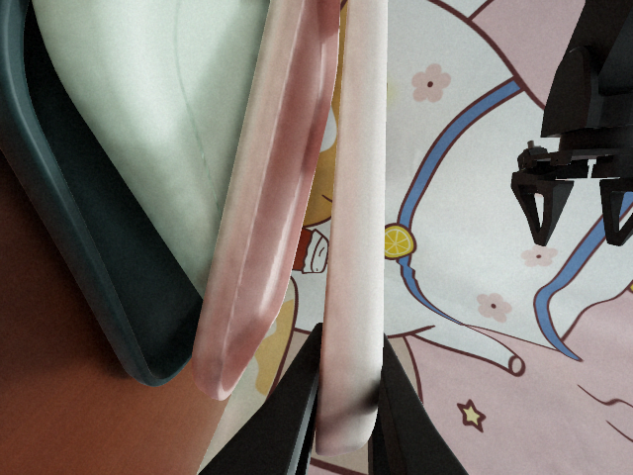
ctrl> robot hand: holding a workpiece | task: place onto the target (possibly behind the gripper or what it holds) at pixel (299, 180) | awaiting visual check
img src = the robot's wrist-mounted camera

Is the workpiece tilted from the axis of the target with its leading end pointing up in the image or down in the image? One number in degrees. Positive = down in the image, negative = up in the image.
10
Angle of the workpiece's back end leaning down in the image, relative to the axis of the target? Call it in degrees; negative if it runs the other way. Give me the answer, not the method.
-10
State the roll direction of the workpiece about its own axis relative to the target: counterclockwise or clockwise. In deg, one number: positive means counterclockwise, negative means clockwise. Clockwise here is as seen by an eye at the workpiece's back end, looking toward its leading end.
-20
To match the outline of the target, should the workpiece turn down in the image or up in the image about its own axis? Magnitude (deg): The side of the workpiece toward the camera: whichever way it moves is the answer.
down, 20°
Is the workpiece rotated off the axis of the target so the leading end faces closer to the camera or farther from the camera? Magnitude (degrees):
0°
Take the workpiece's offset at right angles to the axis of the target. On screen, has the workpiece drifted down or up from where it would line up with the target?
Up
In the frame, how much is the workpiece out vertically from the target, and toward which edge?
1.7 mm, toward the top edge
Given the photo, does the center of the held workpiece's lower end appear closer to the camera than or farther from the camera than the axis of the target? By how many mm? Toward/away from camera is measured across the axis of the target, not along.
Unclear from this view: somewhere between 24.0 mm closer and 6.0 mm closer. A closer look or another angle would help.
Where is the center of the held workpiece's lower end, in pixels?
[337, 186]
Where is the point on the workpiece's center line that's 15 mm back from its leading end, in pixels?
[361, 187]
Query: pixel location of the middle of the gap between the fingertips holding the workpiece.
[348, 339]
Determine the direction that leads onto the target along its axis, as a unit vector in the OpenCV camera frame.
[-0.97, -0.24, 0.04]
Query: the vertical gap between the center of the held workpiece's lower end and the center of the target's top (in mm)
26.6 mm
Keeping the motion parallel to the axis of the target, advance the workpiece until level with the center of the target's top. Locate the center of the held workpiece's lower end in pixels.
[296, 176]
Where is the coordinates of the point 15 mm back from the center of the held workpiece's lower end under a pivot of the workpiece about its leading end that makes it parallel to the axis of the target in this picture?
[360, 191]
